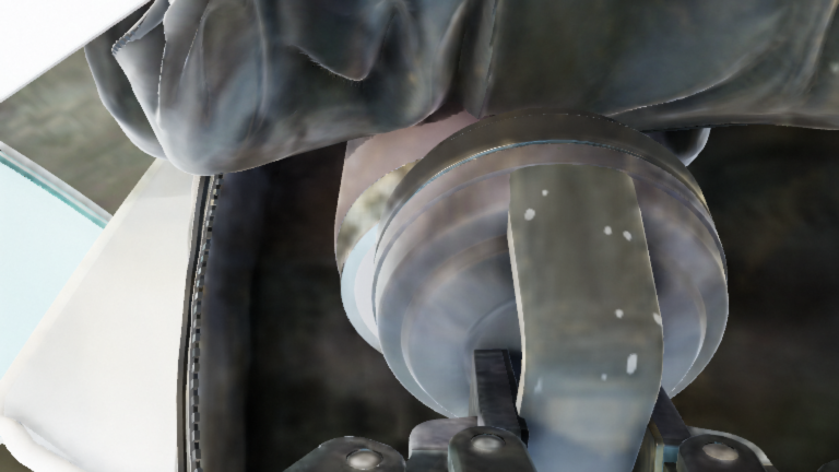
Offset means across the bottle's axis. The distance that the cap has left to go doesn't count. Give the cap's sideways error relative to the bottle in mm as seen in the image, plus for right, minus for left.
+15.3 mm
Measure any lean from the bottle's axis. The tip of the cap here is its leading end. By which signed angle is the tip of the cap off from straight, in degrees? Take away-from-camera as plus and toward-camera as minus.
+3°
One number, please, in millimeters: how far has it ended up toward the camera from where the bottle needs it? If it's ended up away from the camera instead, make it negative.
+31.5 mm
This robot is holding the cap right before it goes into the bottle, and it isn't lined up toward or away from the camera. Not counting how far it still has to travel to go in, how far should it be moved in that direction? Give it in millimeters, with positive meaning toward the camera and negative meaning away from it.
-31.5 mm
